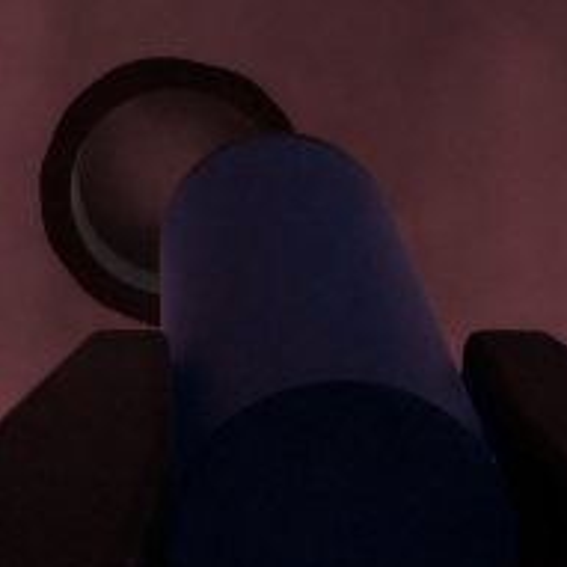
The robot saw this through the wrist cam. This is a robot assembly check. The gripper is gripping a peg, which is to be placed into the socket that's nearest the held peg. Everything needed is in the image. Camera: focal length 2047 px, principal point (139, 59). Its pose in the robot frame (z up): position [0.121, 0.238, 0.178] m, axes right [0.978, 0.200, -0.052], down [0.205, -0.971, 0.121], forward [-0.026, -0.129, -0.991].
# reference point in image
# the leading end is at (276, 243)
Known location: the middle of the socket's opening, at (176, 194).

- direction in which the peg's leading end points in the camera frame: [0.01, -0.19, 0.98]
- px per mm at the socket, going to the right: 12.4
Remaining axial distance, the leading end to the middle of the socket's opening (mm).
Can't tell exactly from nearly end-on: roughly 12 to 30 mm. A side view would help.
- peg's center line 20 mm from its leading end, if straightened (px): (281, 314)
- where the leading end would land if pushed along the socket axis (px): (272, 180)
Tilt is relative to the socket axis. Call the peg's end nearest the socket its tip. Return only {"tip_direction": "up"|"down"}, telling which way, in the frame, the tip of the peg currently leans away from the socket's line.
{"tip_direction": "up"}
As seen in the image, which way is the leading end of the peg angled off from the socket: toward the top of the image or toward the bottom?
top
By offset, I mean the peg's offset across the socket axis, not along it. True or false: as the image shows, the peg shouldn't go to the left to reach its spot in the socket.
False
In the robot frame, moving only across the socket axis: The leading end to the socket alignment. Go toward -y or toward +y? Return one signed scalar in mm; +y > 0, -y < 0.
-2.7
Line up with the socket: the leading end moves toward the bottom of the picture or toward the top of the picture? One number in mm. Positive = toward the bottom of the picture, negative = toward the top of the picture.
1.2
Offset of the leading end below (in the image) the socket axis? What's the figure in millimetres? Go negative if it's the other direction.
-1.2
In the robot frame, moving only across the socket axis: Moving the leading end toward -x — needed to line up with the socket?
yes
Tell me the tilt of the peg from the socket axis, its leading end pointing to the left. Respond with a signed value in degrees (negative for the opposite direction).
2
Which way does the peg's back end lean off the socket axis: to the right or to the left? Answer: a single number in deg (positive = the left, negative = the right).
-2
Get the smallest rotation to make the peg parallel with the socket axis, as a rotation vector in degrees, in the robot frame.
[-3, -3, 0]
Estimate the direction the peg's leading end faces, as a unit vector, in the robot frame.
[-0.06, 0.06, -1.00]
